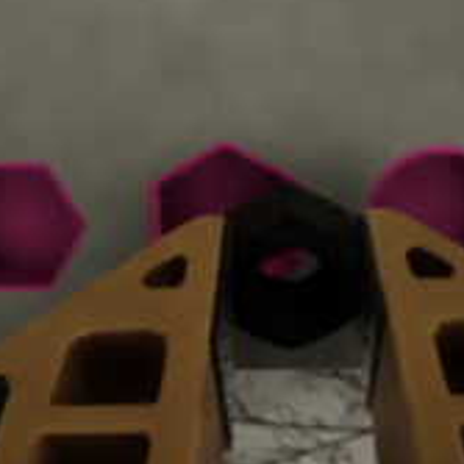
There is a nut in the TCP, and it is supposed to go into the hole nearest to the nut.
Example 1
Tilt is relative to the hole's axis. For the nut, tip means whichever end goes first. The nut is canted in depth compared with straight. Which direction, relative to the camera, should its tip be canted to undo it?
Away from the camera
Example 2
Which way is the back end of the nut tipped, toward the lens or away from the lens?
Away from the lens
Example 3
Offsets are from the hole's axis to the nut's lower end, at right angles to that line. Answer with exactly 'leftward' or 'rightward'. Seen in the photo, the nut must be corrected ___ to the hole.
leftward
